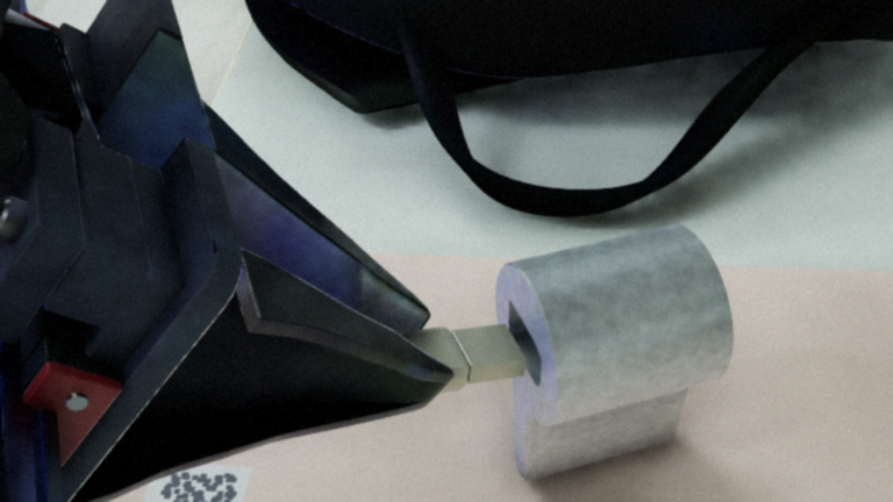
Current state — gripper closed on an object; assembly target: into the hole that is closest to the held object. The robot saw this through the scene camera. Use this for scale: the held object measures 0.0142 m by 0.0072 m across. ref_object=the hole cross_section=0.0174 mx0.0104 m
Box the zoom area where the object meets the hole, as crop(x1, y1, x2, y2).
crop(440, 240, 600, 400)
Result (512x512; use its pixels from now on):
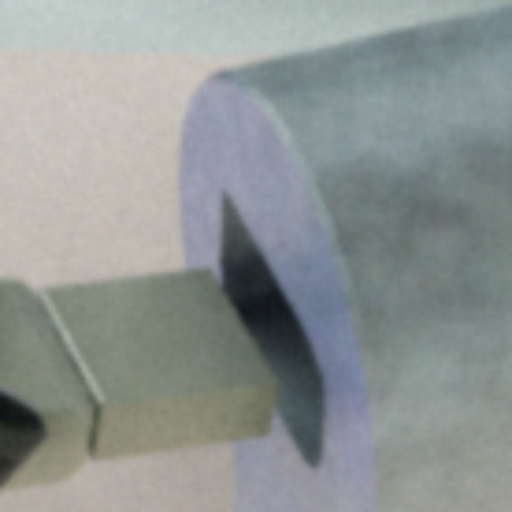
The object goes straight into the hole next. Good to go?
Not yet. Swing the object's tail end 6° down in the image and 6° away from the camera, pivoting on its leading end. Twist it 4° clockwise, as seen from its tail end. Then slide it straight in.
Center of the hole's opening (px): (270, 334)
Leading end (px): (241, 349)
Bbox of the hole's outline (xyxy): [220, 190, 324, 471]
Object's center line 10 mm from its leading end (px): (92, 370)
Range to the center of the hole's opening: 21.7 cm
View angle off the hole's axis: 73°
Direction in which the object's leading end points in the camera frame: [0.94, -0.10, 0.33]
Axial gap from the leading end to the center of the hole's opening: 2.3 mm
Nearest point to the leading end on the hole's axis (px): (235, 343)
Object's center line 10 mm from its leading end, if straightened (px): (90, 387)
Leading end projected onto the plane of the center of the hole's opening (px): (275, 340)
